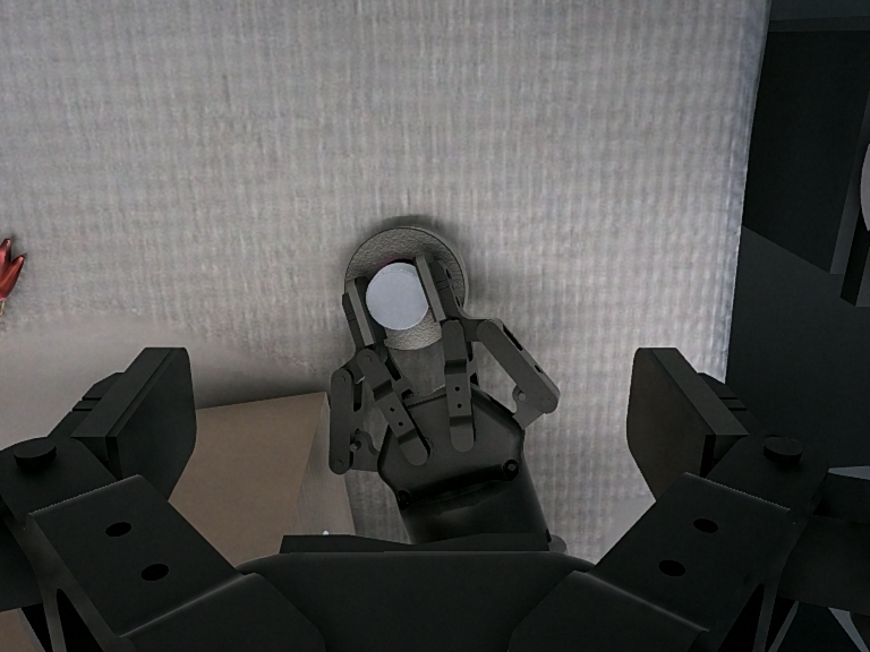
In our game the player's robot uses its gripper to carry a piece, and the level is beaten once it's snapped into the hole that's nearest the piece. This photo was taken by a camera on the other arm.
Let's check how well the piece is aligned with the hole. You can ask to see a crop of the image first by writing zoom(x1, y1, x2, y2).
zoom(320, 220, 450, 350)
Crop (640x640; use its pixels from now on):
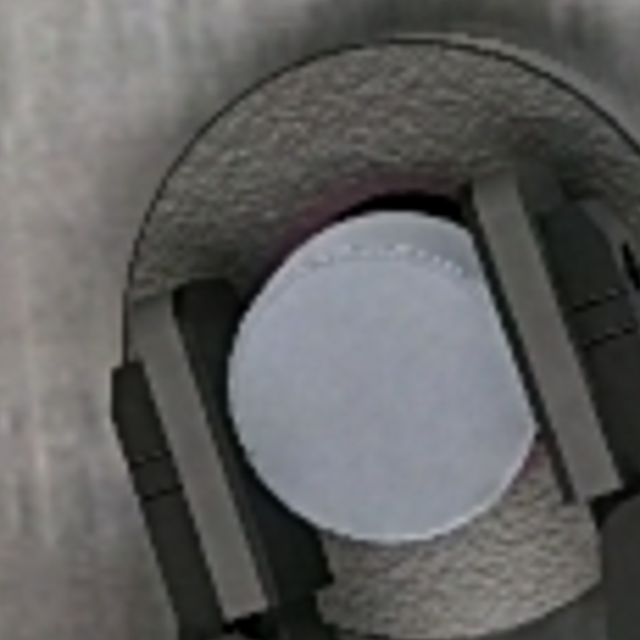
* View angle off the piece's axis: 20°
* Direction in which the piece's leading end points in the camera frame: [0.13, -0.33, 0.93]
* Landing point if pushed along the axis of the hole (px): (410, 352)

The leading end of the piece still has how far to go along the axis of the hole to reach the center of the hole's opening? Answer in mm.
Hard to tell from nearly end-on: probably 0 to 29 mm. A side view would settle it.

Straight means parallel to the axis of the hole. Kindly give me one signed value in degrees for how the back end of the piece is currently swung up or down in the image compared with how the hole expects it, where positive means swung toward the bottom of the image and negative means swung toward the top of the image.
+10°

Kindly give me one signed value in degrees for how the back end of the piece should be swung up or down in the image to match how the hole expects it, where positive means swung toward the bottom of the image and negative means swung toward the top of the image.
-10°

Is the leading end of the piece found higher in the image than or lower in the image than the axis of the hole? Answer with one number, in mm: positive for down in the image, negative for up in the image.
1
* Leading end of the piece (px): (404, 355)

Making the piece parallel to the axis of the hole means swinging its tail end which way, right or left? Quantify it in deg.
3° left
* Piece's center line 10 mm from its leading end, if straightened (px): (384, 366)
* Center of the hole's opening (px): (413, 346)
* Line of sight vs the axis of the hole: 15°
